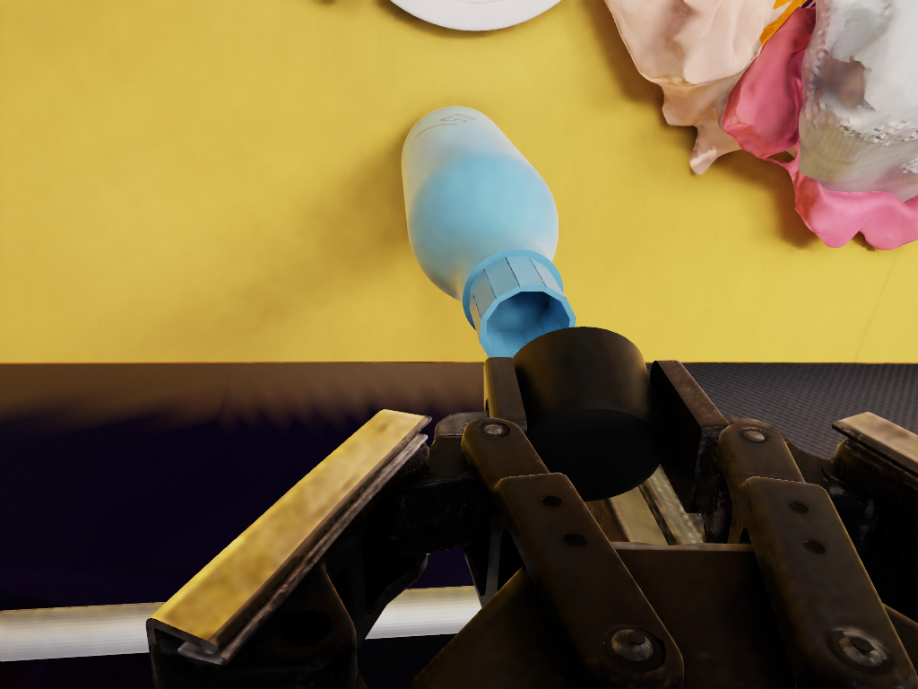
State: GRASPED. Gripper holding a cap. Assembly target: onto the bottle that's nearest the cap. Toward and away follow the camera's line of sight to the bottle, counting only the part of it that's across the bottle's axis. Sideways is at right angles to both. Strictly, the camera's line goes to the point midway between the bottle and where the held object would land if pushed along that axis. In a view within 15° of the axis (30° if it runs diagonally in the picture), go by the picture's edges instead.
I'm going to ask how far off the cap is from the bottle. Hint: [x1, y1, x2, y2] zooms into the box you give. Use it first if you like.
[390, 200, 710, 520]
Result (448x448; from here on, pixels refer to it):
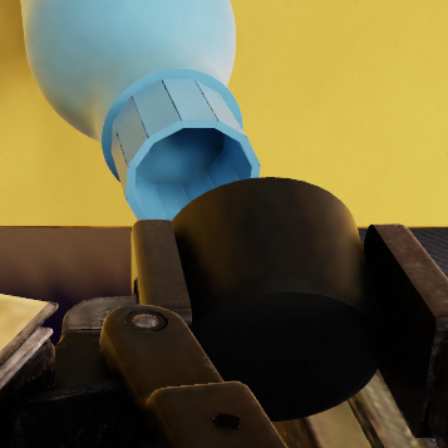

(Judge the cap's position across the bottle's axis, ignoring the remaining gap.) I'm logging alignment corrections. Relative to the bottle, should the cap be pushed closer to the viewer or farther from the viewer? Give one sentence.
It should be pushed farther from the viewer.

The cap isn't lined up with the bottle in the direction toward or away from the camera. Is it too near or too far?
Too near

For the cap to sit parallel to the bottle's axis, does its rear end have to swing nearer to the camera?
Yes

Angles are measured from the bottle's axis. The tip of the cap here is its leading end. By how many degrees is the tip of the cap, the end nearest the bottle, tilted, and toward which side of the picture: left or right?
12° to the right

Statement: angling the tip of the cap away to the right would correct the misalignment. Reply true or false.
false
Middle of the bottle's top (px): (193, 182)
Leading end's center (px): (258, 249)
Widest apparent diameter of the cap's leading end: 199 px
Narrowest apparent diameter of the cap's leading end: 134 px
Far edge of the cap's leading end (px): (288, 308)
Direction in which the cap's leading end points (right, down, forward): [0.01, -0.68, 0.73]

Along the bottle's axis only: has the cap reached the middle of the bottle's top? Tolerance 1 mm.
No
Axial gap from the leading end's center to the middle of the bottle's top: 38.9 mm
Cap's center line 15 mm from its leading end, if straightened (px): (281, 294)
